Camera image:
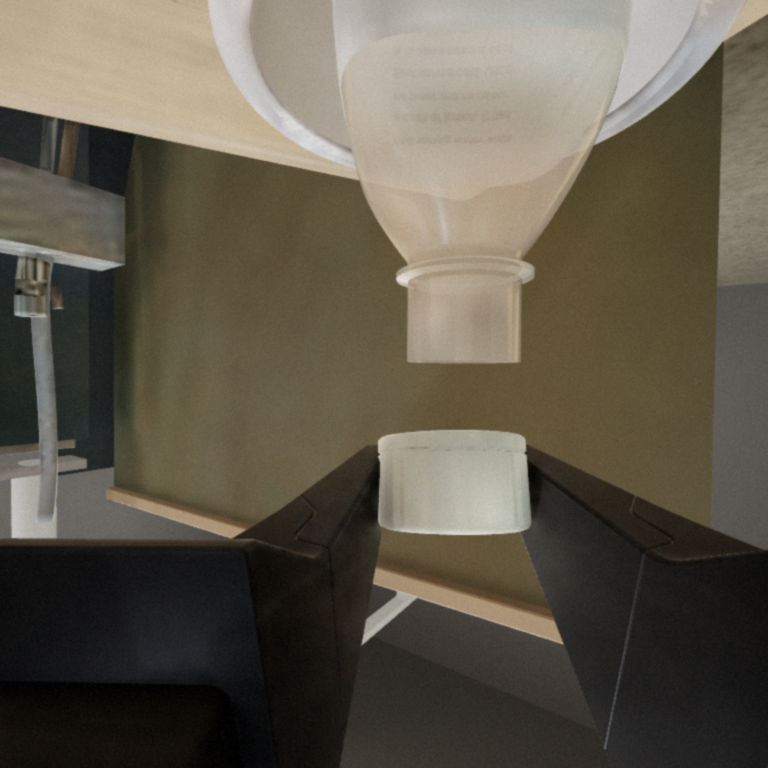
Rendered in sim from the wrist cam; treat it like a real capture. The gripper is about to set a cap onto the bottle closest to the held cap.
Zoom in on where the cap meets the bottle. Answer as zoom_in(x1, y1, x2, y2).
zoom_in(320, 310, 580, 570)
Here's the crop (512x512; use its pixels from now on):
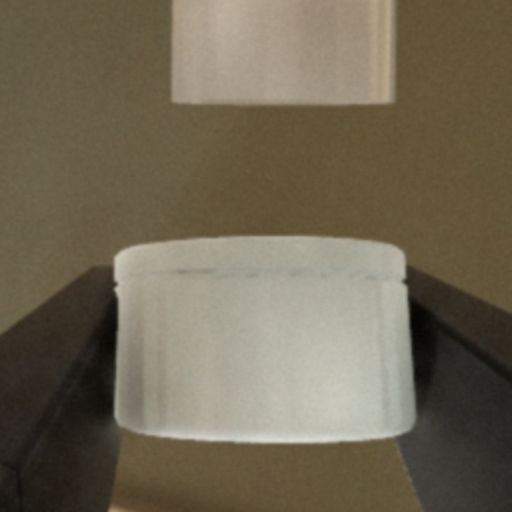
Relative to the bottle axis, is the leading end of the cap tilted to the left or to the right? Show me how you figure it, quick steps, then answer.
Leading end at (255, 253)
10 mm back along its center line: (258, 343)
If it were straight, that would be at (254, 340)
The difference has a component of 4.4 px to the right
At about 8.93 px/mm, that's 4.4 / 8.93 = 0.5 mm
Its tail end leans asin(0.5 / 10) = 3° that way, so its leading end points to the left
Final answer: Left
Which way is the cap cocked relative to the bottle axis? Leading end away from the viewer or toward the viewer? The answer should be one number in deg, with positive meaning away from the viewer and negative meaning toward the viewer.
14
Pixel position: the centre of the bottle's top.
(280, 102)
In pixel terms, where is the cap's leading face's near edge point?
(251, 236)
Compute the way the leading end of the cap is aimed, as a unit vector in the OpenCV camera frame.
[0.00, -0.97, 0.23]
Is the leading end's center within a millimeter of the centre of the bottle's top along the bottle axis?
No
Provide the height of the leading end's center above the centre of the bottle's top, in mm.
17.3 mm
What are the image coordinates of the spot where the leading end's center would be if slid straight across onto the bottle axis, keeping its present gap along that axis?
(278, 254)
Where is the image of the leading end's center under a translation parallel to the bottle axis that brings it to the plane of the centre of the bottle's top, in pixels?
(257, 102)
